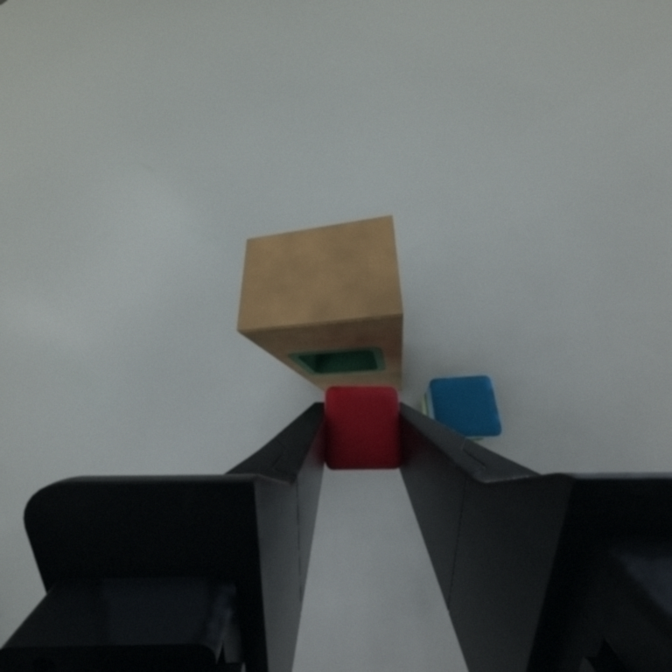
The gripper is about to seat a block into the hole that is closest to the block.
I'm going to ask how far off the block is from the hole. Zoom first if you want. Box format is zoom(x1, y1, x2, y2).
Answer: zoom(270, 290, 480, 500)
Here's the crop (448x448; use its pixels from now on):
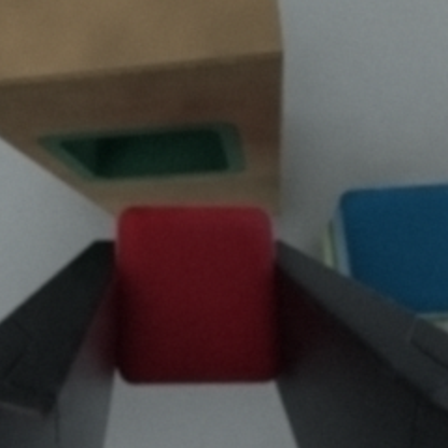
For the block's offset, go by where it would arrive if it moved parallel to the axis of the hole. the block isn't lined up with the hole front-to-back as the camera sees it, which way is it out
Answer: forward, toward the camera
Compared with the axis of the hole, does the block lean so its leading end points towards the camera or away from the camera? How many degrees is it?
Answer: 5° towards
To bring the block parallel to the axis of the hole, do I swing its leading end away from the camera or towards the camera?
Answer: away
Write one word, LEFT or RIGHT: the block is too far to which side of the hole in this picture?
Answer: RIGHT
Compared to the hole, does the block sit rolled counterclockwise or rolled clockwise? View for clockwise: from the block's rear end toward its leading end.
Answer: clockwise
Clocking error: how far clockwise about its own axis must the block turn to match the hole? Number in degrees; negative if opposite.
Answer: -16
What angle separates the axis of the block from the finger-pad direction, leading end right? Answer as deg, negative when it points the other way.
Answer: 0
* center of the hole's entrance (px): [150, 157]
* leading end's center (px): [186, 212]
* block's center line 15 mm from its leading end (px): [188, 301]
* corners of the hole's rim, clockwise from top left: [53, 141], [217, 127], [230, 170], [99, 179]
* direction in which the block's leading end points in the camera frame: [0.00, -0.96, 0.27]
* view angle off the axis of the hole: 75°
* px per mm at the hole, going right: 5.2
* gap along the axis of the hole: 12 mm
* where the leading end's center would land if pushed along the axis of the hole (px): [183, 147]
